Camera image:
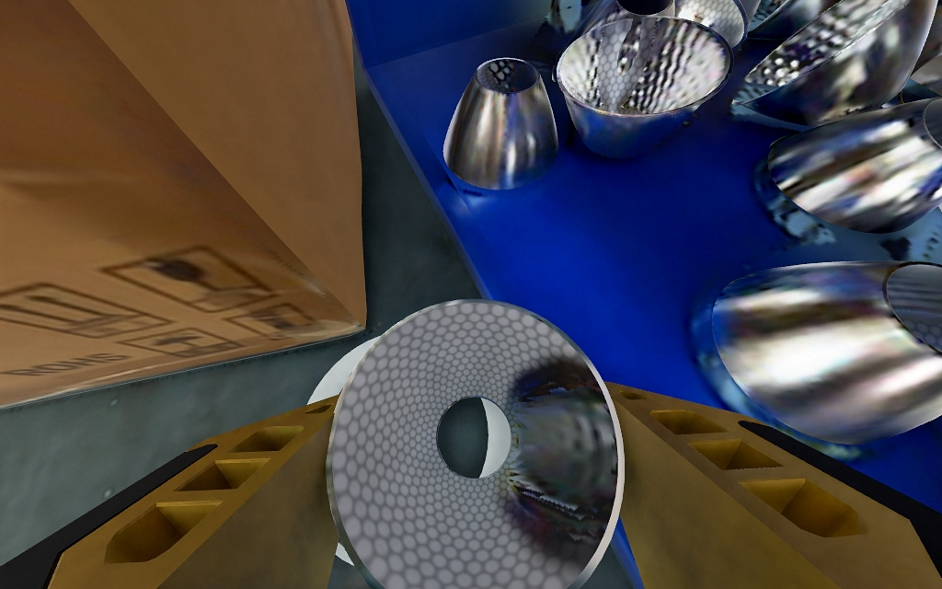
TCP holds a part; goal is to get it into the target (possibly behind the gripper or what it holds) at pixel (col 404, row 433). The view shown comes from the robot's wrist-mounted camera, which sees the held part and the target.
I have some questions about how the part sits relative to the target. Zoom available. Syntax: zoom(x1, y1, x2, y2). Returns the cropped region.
zoom(150, 19, 720, 589)
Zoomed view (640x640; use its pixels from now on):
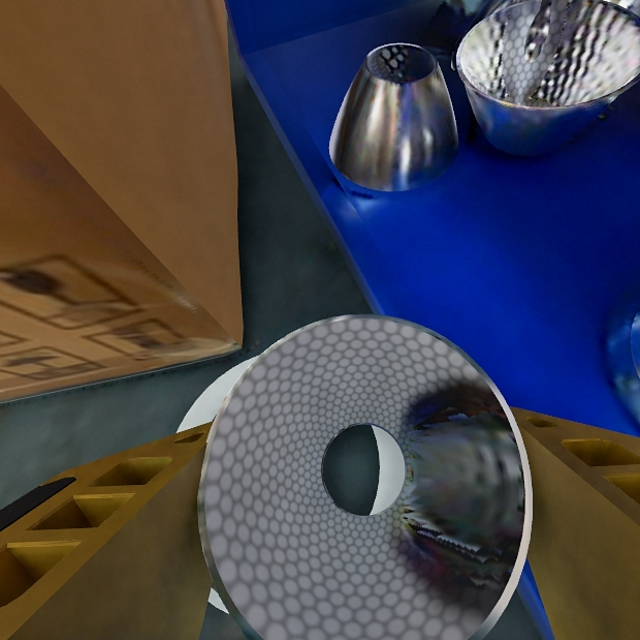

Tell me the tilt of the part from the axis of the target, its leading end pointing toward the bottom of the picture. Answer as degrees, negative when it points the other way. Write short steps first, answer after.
Leading end at (363, 467)
30 mm back along its center line: (364, 462)
If it were straight, that would be at (364, 469)
The difference has a component of 6.5 px toward the top of the picture
At about 4.09 px/mm, that's 6.5 / 4.09 = 1.6 mm
Its rear end leans asin(1.6 / 30) = 3° that way, so its leading end points toward the bottom of the picture
Final answer: 3

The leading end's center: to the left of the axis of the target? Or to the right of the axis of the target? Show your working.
Leading end at (363, 467), target at (285, 464)
Gap along the axis ≈ 4.9 mm
Pushed straight in, it lands at (363, 467)
Its miss has a component of 78.7 px to the right
Scale that way ≈ 2.71 px/mm
Offset = 78.7 / 2.71 = 29.0 mm
Final answer: Right

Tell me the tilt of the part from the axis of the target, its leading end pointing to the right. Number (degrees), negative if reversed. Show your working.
Leading end at (363, 467)
30 mm back along its center line: (364, 462)
If it were straight, that would be at (364, 469)
The difference has a component of 0.1 px to the left
At about 3.68 px/mm, that's 0.1 / 3.68 = 0.0 mm
Its rear end leans asin(0.0 / 30) = 0° that way
Final answer: 0
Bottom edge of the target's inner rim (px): (274, 590)
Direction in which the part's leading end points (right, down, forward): [0.01, 0.47, 0.88]
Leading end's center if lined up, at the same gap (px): (282, 465)
